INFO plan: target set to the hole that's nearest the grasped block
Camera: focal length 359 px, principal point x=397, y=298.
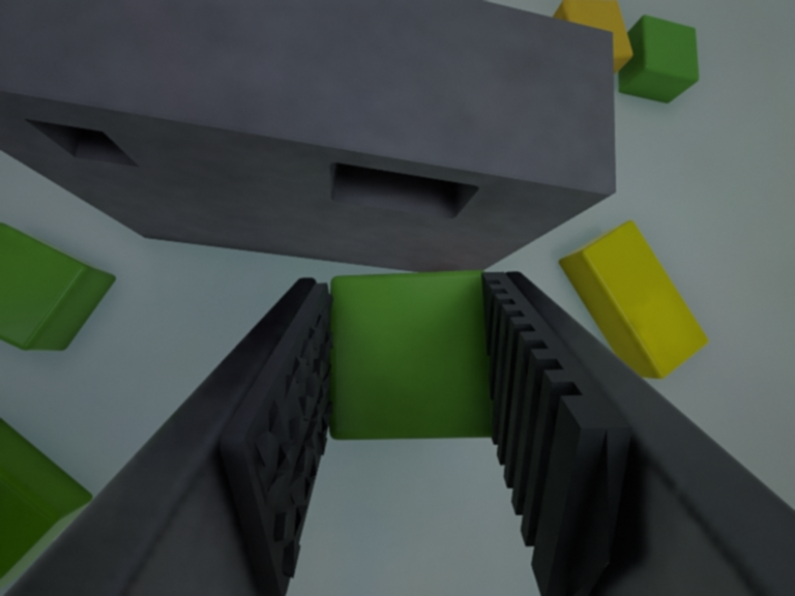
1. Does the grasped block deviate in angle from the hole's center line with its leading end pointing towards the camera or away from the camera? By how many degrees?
Away, 1°
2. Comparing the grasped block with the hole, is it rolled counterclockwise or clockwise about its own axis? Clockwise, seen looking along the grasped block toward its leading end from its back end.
Counterclockwise
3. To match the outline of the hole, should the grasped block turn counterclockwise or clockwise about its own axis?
Clockwise
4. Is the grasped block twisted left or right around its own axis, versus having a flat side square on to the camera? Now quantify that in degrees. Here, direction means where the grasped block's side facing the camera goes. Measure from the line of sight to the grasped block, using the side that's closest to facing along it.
Left, 1°
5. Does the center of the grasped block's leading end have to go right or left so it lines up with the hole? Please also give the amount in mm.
Left, 3.5 mm
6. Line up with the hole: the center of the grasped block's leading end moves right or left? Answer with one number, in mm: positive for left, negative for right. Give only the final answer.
+3.5
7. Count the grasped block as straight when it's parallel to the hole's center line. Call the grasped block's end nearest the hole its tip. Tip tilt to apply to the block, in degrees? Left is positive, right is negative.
-6°
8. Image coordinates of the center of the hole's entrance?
x=400, y=194
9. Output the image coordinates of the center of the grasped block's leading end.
x=409, y=281
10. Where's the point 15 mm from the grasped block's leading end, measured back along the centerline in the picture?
x=411, y=356
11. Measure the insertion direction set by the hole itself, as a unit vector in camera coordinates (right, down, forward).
[0.09, -0.98, 0.17]
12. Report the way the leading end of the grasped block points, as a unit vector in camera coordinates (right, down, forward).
[-0.03, -0.98, 0.18]
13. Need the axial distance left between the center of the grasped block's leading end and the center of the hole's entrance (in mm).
19.1 mm
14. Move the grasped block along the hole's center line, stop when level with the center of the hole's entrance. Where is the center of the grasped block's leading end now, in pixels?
x=416, y=193
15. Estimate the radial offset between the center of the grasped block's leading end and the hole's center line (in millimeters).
3.6 mm
